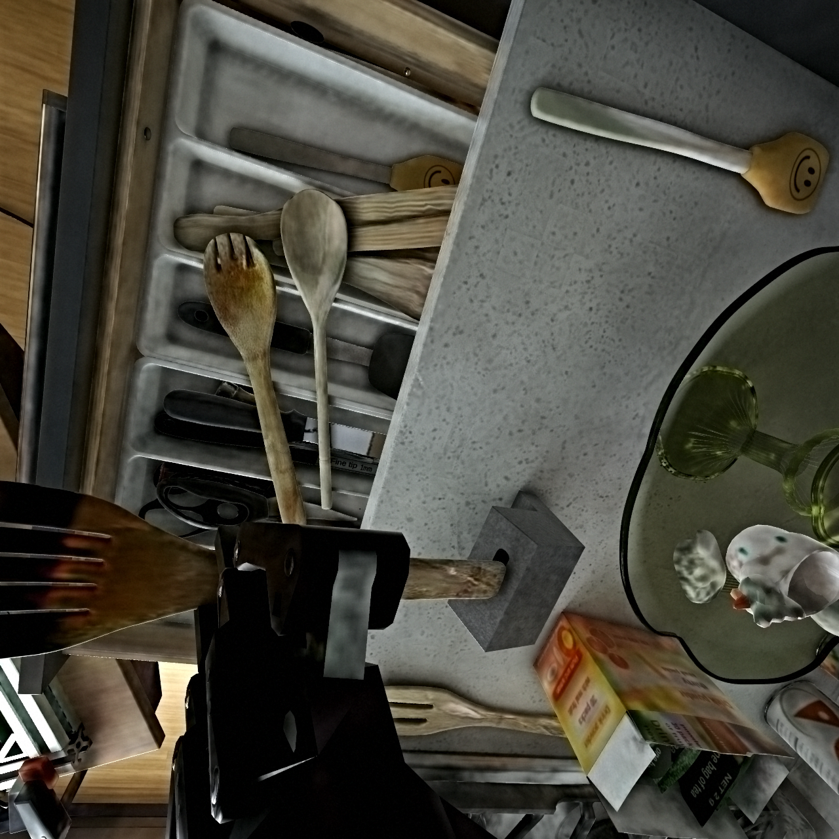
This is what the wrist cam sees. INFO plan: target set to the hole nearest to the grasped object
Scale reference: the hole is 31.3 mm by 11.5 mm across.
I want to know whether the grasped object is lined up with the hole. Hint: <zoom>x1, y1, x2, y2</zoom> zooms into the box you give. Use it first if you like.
<zoom>380, 490, 550, 660</zoom>
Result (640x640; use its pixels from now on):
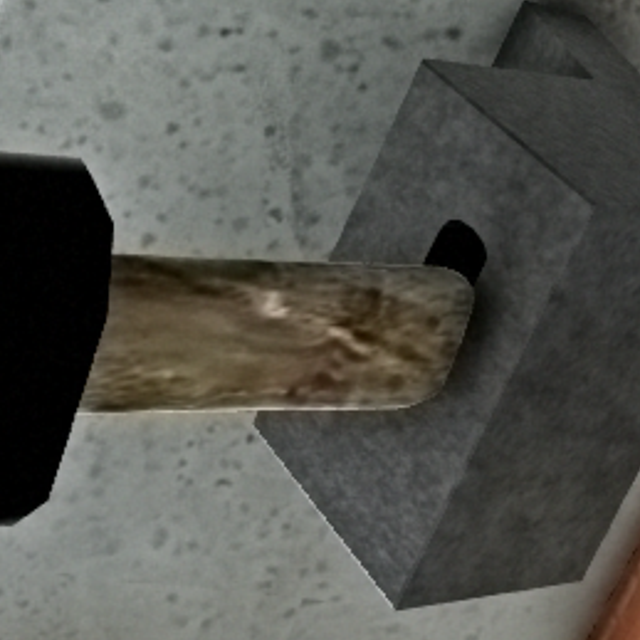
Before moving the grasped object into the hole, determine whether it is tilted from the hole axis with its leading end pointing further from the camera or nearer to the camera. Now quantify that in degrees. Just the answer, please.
0°
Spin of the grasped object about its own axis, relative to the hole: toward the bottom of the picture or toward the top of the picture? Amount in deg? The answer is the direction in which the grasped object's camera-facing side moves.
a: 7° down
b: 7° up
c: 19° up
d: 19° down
b
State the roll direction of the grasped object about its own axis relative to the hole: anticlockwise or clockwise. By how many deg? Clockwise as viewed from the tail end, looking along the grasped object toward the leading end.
7° anticlockwise
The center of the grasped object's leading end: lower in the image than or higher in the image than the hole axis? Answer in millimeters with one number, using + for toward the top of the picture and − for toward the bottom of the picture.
-5.9
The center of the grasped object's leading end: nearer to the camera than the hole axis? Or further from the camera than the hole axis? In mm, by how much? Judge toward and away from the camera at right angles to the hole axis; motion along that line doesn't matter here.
6.4 mm nearer
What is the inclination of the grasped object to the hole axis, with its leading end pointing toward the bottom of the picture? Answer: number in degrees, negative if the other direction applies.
1
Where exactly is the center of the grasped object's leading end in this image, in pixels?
(456, 336)
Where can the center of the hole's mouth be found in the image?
(434, 301)
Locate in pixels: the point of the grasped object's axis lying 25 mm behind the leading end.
(354, 336)
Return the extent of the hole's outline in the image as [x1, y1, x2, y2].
[388, 220, 485, 381]
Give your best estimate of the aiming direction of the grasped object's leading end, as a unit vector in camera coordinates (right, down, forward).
[0.78, 0.22, 0.58]
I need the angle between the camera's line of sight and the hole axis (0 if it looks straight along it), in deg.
42
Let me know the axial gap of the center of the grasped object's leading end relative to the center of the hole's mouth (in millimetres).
2.2
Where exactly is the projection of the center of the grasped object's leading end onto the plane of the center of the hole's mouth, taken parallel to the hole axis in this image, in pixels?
(464, 336)
